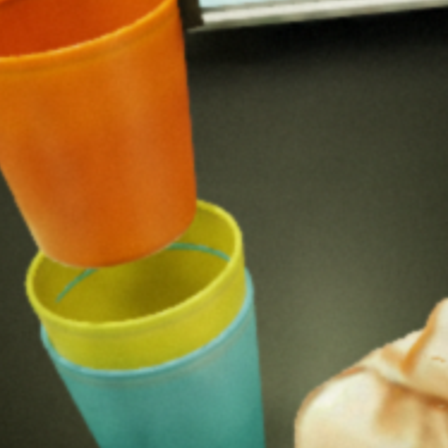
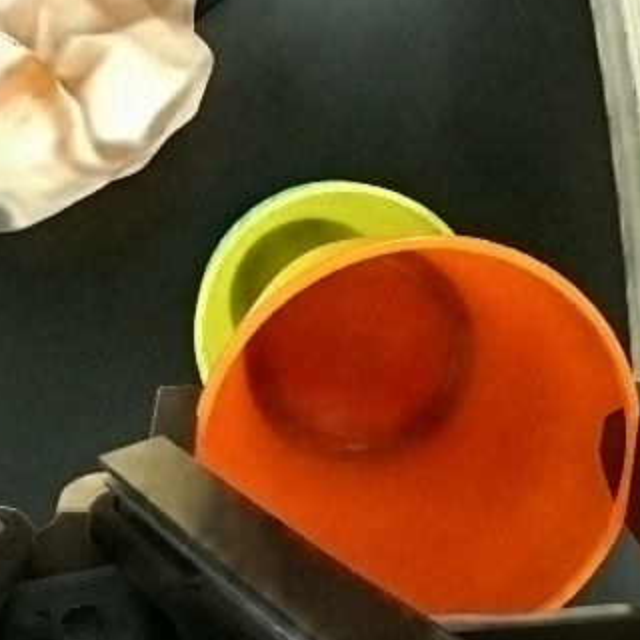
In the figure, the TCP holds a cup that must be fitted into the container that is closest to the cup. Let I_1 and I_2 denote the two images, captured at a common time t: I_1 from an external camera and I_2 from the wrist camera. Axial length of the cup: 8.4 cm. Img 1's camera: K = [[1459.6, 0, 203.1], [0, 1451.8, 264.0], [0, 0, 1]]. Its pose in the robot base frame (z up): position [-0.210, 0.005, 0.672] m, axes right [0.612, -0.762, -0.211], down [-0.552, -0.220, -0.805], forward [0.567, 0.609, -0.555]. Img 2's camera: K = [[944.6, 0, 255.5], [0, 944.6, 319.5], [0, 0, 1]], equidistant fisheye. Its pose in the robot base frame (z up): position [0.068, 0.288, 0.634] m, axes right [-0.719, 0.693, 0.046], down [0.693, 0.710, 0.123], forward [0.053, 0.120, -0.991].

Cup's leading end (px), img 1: [119, 233]
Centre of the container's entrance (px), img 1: [132, 257]
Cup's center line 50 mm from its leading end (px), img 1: [84, 104]
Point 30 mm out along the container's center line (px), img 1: [111, 186]
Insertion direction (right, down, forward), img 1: [0.21, 0.80, 0.56]
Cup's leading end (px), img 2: [358, 350]
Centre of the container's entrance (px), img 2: [345, 334]
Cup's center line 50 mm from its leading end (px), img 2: [391, 410]
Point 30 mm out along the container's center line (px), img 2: [363, 352]
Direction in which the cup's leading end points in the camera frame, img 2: [-0.03, -0.20, 0.98]
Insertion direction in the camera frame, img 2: [-0.05, -0.12, 0.99]
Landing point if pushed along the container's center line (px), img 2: [353, 345]
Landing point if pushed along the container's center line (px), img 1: [126, 254]
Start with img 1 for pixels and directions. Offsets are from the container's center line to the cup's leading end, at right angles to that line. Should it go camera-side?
Yes.
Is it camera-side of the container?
No.
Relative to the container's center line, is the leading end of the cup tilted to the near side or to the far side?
Near side
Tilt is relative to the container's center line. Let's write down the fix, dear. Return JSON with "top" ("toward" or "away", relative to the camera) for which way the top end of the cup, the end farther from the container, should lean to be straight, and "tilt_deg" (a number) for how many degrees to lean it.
{"top": "toward", "tilt_deg": 5}
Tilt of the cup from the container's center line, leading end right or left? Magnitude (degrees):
Left, 1°
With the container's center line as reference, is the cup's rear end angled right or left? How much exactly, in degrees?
Right, 1°
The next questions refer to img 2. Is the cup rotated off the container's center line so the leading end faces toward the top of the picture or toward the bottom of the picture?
Up
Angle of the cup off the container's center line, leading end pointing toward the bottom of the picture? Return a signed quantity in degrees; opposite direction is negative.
-5
